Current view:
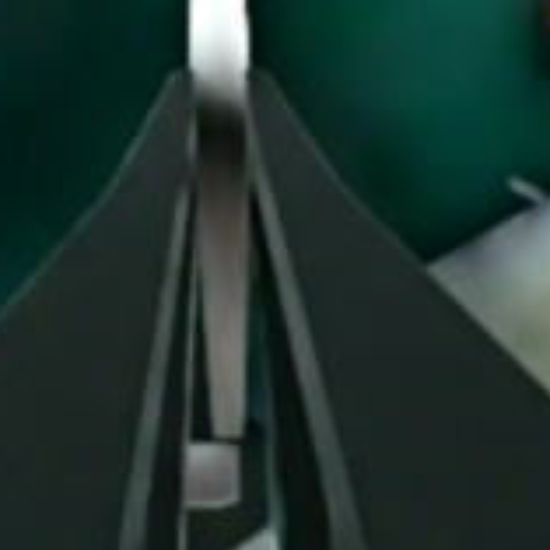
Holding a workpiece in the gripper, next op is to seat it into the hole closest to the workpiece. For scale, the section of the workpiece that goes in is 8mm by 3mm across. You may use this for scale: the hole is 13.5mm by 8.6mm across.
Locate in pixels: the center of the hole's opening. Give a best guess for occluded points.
(193, 472)
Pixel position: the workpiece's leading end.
(228, 433)
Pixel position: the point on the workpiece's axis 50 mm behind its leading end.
(221, 178)
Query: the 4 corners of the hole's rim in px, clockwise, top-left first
(157, 446), (233, 444), (233, 502), (151, 503)
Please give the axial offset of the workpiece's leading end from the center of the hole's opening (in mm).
3.3 mm
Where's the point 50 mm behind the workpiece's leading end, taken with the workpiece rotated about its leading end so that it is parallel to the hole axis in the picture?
(202, 198)
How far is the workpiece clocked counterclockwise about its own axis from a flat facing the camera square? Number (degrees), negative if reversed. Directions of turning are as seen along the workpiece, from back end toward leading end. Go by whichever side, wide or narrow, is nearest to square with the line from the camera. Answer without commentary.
0
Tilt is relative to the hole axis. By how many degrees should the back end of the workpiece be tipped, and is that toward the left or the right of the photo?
4°, toward the left.
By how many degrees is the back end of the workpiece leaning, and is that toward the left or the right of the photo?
4°, toward the right.
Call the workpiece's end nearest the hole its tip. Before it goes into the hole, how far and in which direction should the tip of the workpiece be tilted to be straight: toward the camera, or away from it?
5° away from the camera
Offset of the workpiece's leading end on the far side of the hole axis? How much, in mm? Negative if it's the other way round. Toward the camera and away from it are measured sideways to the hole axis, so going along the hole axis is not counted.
2.9
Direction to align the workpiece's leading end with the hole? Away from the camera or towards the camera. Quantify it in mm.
Towards, 2.9 mm
